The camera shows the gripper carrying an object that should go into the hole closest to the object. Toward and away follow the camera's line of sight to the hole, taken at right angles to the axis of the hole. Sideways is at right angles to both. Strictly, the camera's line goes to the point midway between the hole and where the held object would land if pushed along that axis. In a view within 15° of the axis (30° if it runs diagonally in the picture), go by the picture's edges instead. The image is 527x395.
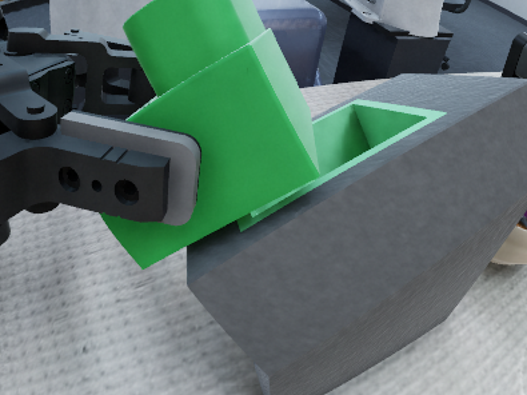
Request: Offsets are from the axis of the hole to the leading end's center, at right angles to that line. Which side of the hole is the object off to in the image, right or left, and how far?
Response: Left, 31.1 mm
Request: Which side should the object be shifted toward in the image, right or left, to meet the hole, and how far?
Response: Right, 31.1 mm
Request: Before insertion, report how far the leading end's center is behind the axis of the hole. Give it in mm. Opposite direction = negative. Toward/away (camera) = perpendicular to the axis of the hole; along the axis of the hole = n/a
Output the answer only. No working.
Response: -10.4
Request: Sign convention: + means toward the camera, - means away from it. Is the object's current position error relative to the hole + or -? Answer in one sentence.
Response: The error is +.
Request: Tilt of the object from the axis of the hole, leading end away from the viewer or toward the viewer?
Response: away
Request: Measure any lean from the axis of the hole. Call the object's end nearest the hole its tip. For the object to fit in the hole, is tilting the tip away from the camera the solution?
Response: No
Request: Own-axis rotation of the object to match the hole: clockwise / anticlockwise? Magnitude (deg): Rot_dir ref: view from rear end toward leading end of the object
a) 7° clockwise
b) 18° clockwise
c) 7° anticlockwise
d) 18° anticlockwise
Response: d
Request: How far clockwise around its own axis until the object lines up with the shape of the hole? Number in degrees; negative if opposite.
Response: -18
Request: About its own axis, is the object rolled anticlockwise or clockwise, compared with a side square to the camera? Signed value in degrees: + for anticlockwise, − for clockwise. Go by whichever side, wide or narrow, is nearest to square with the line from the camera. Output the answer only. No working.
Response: -21
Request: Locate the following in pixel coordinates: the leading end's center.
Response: (233, 176)
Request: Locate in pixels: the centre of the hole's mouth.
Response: (313, 145)
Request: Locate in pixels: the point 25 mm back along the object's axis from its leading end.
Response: (195, 114)
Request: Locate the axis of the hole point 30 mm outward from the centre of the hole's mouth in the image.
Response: (282, 73)
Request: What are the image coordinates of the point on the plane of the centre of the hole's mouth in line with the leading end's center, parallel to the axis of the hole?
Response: (242, 193)
